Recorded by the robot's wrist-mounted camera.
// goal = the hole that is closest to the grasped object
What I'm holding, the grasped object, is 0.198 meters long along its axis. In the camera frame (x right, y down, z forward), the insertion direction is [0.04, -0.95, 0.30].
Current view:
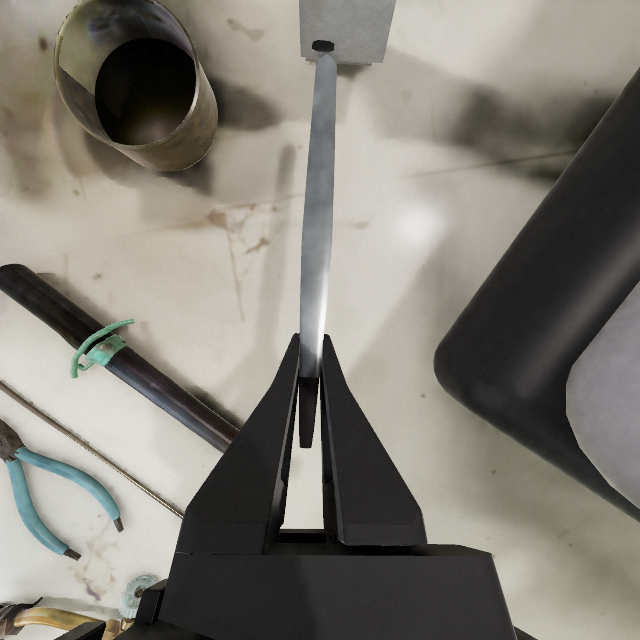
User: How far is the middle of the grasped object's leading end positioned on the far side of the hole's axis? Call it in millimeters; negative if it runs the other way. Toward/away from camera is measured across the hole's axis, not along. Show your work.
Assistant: Leading end at (326, 58), hole at (323, 46)
Gap along the axis ≈ 16.0 mm
Pushed straight in, it lands at (327, 40)
Its miss has a component of 6.2 px to the near side
Scale that way ≈ 2.43 px/mm
Offset = 6.2 / 2.43 = 2.6 mm
Final answer: -2.6
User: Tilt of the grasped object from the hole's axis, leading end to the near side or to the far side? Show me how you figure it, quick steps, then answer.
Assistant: If it were straight, the grasped object would be seen about 26° from end-on
It's seen about 38° from end-on
Its back end leans 38 - 26 = 12° to the far side, so its leading end points to the near side
Final answer: Near side
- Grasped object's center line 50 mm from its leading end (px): (322, 144)
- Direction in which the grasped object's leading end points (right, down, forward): [0.05, -0.99, 0.09]
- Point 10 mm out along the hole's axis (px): (322, 57)
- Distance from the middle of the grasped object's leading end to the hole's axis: 3.5 mm
